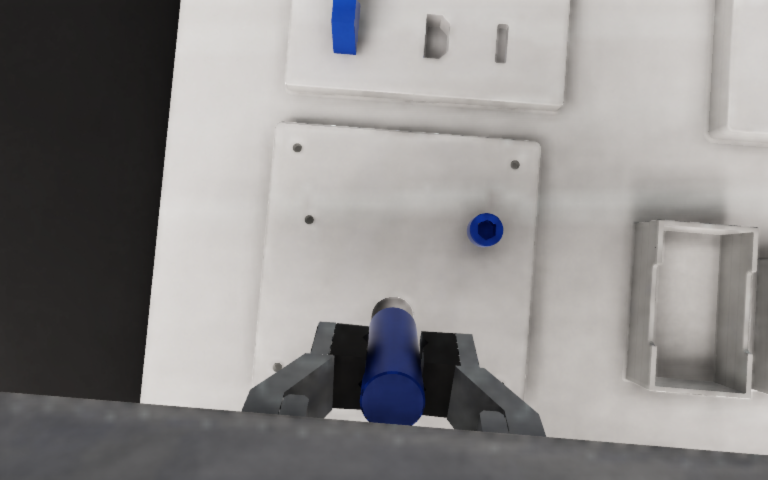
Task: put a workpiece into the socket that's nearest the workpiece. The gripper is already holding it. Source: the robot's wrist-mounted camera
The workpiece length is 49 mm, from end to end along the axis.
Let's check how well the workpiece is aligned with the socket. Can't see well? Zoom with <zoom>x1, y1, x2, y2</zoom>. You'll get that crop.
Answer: <zoom>310, 250, 480, 420</zoom>
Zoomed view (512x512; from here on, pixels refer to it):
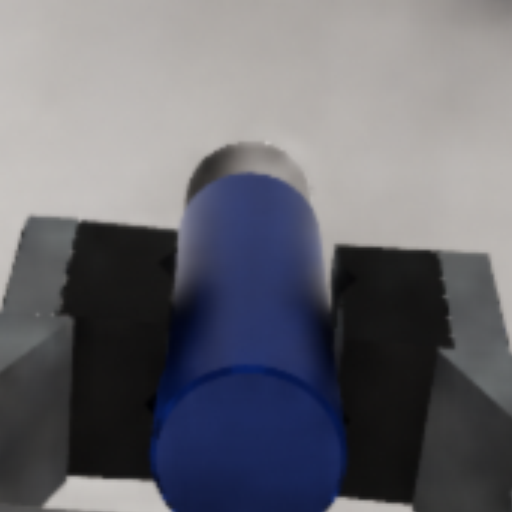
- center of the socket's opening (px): [249, 205]
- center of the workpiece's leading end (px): [249, 239]
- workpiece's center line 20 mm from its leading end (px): [248, 312]
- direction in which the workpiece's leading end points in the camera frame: [0.02, -0.19, 0.98]
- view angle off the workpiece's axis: 21°
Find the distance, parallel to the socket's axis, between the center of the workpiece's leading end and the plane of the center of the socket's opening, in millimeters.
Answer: Can't tell exactly from nearly end-on: roughly 23 to 45 mm. A look from the side would help.
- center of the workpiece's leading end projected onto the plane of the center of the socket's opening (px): [246, 206]
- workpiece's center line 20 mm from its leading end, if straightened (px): [250, 265]
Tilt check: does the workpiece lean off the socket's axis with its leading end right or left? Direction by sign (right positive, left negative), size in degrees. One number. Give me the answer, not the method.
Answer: 0
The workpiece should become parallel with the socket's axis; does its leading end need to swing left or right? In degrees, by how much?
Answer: 0°
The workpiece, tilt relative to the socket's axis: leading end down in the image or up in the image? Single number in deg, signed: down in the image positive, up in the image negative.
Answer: -14
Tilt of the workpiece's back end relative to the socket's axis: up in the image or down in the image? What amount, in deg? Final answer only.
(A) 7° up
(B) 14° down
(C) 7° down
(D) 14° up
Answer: B
